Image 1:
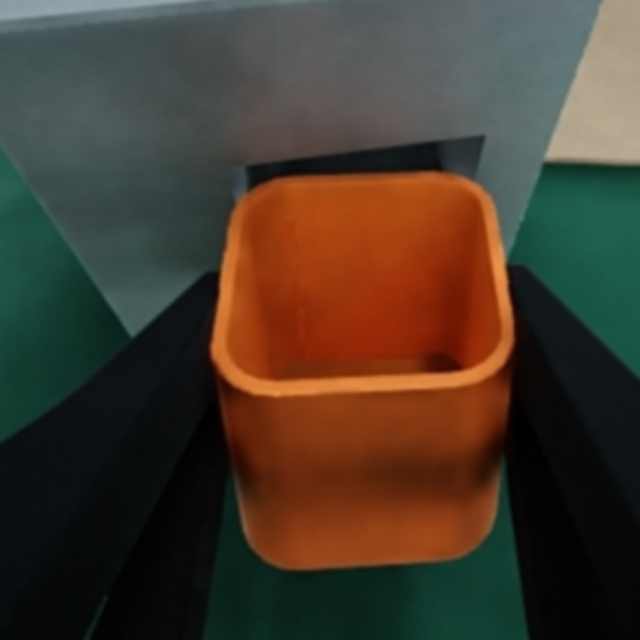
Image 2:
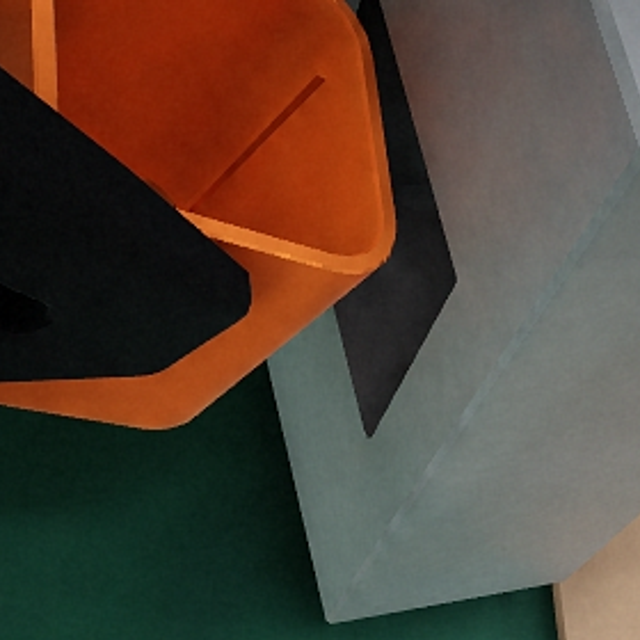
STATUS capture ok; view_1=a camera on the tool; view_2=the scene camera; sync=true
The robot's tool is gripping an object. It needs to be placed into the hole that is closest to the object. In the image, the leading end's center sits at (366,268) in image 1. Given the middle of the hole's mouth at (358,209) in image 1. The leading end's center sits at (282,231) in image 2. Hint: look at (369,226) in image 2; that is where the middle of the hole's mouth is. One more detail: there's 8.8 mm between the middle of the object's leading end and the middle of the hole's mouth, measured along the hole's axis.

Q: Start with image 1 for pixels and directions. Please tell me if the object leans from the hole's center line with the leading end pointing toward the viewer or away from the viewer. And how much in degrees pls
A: 24° away
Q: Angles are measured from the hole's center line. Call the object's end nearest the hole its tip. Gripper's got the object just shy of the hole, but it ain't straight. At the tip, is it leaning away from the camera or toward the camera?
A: Away
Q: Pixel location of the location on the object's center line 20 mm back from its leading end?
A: (367,393)
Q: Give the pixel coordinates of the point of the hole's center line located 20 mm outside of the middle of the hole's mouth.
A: (379,350)
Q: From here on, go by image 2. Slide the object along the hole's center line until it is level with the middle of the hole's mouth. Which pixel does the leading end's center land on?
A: (368,226)
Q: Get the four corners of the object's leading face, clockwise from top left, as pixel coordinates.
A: (371,20), (405,261), (203,421), (187,208)
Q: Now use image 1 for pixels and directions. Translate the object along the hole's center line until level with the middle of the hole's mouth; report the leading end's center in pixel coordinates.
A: (357,209)
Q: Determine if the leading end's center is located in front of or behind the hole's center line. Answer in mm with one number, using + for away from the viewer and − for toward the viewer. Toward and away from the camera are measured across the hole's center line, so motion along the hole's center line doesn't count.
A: +0.1
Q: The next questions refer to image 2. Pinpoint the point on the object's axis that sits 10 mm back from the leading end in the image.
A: (190,203)
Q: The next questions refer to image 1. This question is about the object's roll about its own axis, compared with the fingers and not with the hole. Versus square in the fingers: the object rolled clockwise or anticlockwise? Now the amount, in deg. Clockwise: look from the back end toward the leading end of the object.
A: 0°
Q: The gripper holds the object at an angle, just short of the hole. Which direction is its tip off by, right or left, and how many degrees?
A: Right, 6 degrees
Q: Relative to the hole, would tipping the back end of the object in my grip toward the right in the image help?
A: Yes
